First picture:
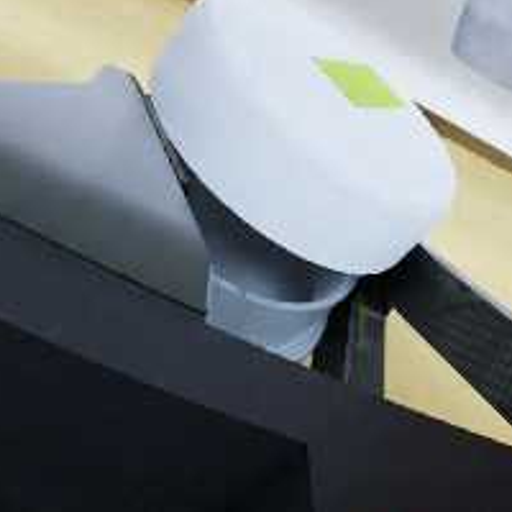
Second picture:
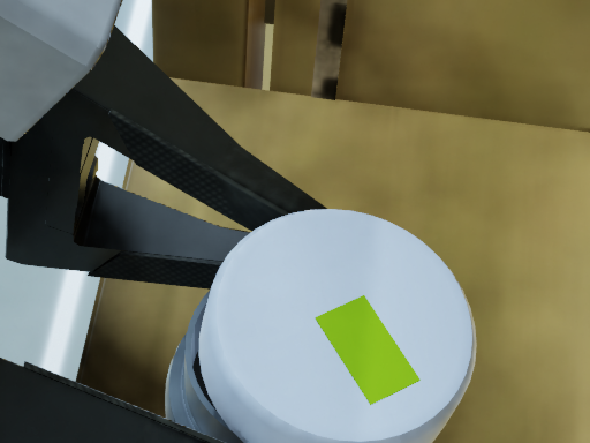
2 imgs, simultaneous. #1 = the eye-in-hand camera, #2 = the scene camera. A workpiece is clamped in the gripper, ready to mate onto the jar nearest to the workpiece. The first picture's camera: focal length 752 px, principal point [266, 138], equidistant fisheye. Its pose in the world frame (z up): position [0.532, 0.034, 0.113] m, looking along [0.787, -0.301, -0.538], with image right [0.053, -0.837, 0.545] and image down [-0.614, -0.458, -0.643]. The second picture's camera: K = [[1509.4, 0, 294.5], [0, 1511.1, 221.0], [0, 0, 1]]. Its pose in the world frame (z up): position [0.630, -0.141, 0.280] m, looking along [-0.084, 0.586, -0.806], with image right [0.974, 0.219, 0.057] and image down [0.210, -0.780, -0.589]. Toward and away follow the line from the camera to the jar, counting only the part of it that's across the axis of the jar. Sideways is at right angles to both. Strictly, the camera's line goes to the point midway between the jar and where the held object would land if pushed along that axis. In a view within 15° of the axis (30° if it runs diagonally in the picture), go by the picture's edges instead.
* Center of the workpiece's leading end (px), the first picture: [281, 154]
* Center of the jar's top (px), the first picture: [252, 187]
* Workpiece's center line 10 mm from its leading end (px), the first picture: [322, 105]
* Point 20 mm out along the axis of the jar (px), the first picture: [335, 93]
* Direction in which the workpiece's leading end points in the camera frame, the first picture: [-0.58, 0.70, 0.42]
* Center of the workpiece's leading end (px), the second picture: [329, 357]
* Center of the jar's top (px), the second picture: [299, 349]
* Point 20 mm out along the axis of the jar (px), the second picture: [306, 287]
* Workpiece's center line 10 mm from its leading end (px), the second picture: [341, 331]
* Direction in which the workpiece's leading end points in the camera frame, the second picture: [-0.17, 0.52, 0.83]
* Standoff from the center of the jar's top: 3.5 mm
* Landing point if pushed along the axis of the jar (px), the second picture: [328, 367]
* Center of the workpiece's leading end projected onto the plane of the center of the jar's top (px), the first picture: [268, 168]

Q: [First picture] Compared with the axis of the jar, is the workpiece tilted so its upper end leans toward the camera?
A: No

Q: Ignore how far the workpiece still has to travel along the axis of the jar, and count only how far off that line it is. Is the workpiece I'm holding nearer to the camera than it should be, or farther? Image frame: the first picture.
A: It's farther than it should be.
